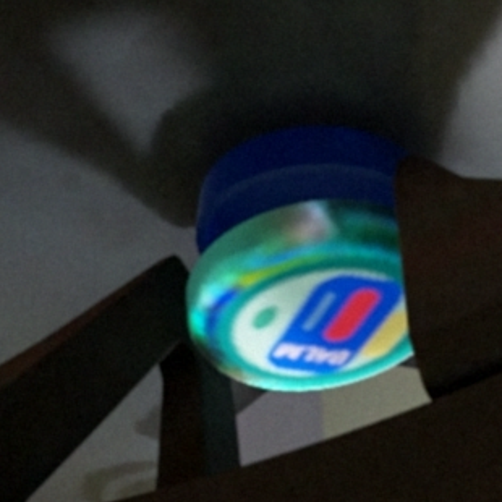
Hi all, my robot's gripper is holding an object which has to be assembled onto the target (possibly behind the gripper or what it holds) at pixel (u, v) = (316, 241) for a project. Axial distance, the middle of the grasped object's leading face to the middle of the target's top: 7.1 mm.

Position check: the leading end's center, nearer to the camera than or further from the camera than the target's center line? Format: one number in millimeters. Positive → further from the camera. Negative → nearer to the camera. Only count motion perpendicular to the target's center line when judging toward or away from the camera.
+2
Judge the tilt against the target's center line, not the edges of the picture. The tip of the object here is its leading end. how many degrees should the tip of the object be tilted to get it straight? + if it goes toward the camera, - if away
+5°
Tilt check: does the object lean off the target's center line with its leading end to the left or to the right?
Left
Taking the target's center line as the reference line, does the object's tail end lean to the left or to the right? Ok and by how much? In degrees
Right, 7 degrees
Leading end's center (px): x=317, y=288
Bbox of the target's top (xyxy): [194, 163, 437, 302]
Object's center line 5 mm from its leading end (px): x=322, y=316
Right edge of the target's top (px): x=437, y=233
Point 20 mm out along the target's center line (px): x=322, y=364
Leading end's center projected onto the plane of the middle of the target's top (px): x=315, y=247
